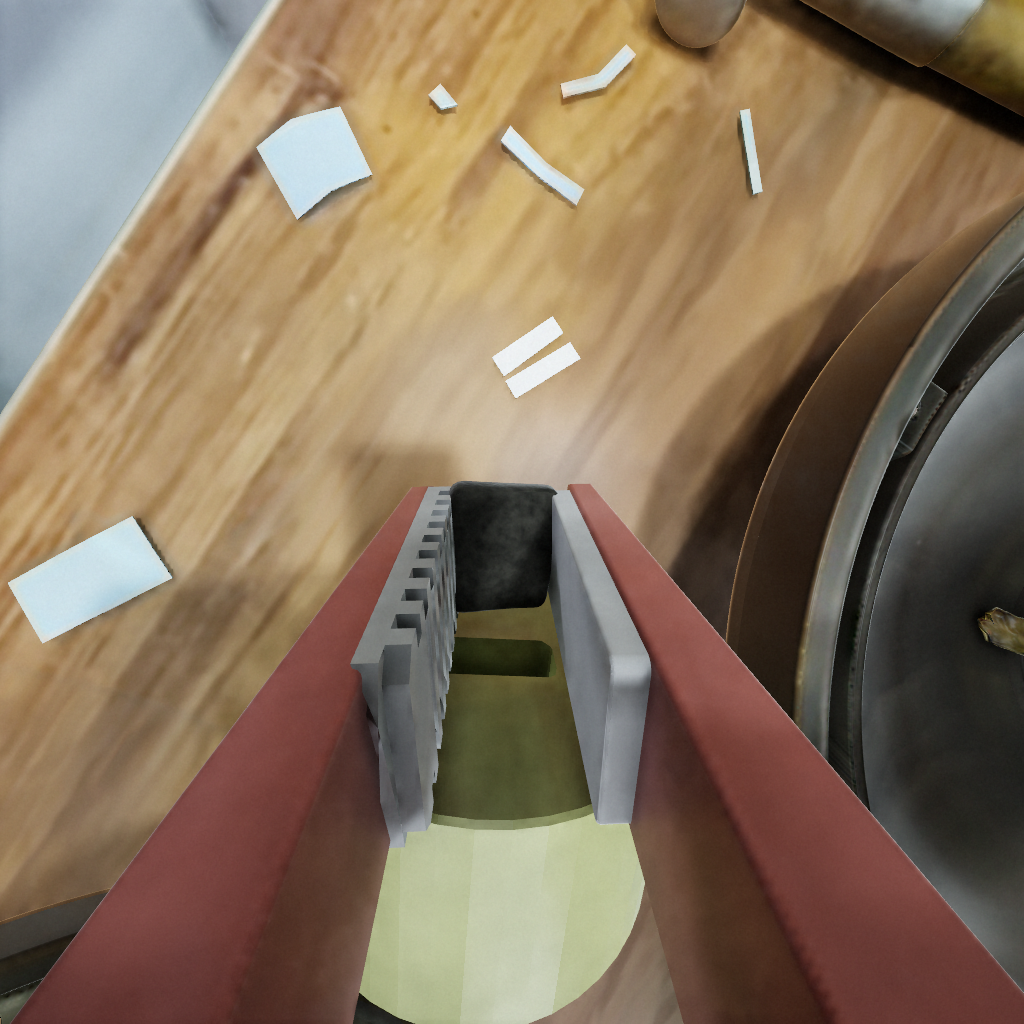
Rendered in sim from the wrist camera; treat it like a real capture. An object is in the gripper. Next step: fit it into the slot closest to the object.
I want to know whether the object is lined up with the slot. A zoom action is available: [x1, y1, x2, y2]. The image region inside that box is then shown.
[320, 440, 670, 790]
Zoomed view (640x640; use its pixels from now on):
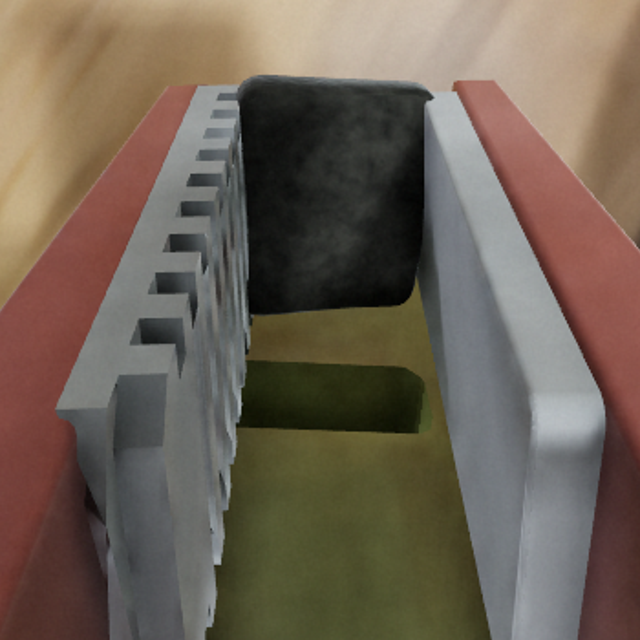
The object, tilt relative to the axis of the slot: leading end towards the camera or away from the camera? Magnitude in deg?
away, 5°
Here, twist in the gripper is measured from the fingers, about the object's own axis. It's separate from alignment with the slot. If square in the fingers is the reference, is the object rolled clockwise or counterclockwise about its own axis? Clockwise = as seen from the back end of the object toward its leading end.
counterclockwise
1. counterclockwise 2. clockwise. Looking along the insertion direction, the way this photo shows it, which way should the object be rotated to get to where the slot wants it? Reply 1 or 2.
2
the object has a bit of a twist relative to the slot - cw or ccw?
ccw
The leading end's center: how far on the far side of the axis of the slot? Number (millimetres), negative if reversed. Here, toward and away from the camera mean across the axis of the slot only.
2
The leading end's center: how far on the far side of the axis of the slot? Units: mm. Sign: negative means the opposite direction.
2
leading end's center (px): (326, 305)
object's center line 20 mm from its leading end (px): (342, 98)
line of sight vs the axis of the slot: 57°
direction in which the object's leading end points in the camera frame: [-0.08, 0.93, 0.36]
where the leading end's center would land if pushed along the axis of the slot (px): (320, 384)
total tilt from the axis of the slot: 6°
